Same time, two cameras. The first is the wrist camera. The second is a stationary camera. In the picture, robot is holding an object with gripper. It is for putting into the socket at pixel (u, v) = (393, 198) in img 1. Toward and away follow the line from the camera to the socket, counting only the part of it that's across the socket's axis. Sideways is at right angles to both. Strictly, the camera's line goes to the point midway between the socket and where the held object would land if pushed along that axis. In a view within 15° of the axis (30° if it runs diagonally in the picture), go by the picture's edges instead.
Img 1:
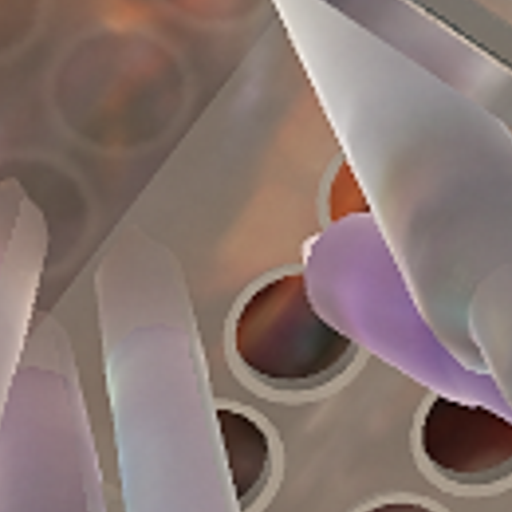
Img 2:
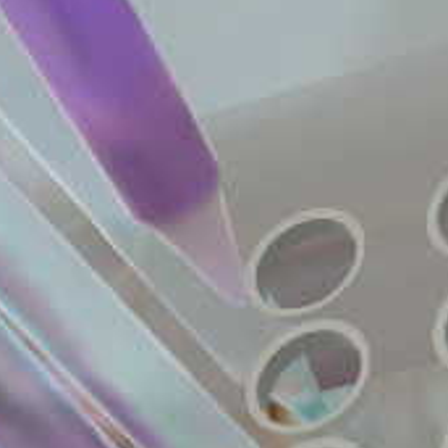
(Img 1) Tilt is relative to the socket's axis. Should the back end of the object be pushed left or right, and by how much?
Left, 11.7°

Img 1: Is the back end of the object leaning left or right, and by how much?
Right, 11.7°

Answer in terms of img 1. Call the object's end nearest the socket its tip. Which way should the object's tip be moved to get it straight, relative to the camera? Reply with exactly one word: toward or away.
toward

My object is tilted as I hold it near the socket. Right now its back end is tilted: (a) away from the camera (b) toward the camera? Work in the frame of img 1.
b

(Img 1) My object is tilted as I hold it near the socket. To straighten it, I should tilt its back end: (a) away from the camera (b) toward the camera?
a

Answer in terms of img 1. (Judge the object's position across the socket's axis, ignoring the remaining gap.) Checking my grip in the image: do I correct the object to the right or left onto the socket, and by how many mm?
Right, 8.5 mm

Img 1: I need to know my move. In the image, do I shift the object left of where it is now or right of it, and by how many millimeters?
Right of it, 8.5 mm
